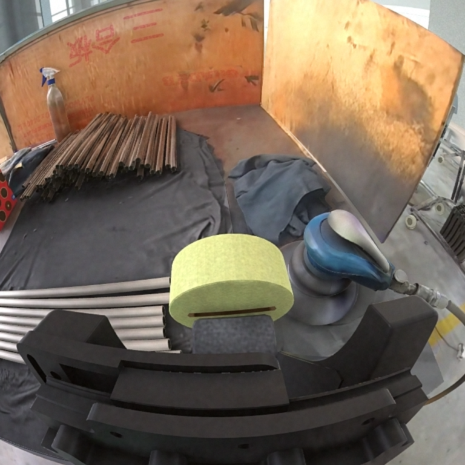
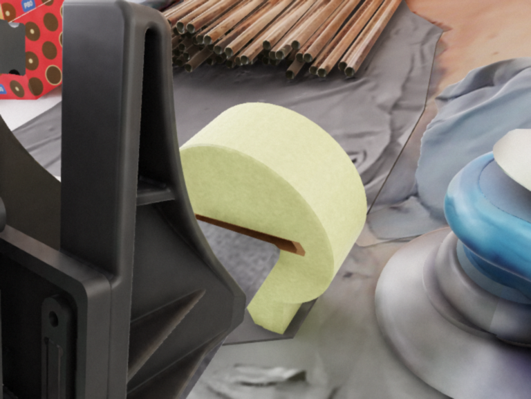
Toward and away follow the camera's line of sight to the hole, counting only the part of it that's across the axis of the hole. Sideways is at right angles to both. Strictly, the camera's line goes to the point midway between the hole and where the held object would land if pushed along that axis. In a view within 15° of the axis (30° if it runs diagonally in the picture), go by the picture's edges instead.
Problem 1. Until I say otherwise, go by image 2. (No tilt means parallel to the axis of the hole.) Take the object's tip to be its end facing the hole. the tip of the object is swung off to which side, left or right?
left

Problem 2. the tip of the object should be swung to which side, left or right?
right

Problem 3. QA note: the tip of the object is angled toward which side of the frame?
Left

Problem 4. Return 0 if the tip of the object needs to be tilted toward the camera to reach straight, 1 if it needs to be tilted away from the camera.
1

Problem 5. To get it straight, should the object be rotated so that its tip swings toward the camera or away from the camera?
Away from the camera

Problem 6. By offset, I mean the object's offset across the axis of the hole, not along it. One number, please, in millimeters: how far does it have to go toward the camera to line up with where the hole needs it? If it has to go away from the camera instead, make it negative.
-4.6 mm

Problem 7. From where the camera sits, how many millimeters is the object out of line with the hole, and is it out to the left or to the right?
4.2 mm, to the left

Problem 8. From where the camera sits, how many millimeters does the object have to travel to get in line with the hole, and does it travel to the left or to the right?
4.2 mm, to the right

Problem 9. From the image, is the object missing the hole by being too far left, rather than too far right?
Yes
